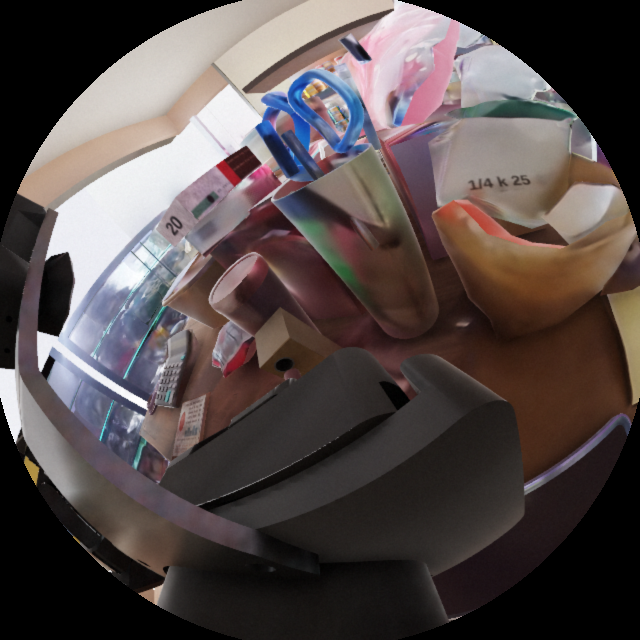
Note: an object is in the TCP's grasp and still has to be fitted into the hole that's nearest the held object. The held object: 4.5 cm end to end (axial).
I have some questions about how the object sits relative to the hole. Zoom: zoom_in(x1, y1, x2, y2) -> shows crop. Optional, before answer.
zoom_in(250, 300, 350, 400)
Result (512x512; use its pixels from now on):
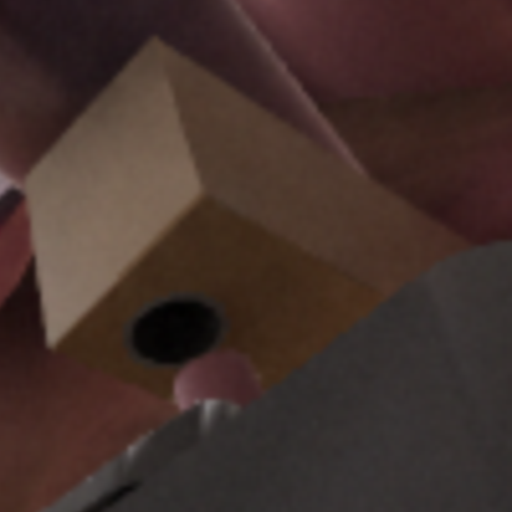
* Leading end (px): (212,378)
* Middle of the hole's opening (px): (176,332)
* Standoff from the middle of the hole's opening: 10.4 mm
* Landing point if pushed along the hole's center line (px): (194,317)
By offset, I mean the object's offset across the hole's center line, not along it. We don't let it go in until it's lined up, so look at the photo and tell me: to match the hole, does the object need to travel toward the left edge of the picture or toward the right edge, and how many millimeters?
Toward the left edge, 2.8 mm
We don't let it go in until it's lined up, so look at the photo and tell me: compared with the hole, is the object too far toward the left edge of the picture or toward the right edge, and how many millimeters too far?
Toward the right edge, 2.8 mm
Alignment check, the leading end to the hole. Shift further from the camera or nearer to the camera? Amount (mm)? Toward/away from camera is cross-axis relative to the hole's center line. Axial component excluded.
Further, 1.8 mm
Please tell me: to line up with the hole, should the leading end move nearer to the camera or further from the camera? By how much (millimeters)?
Further, 1.8 mm
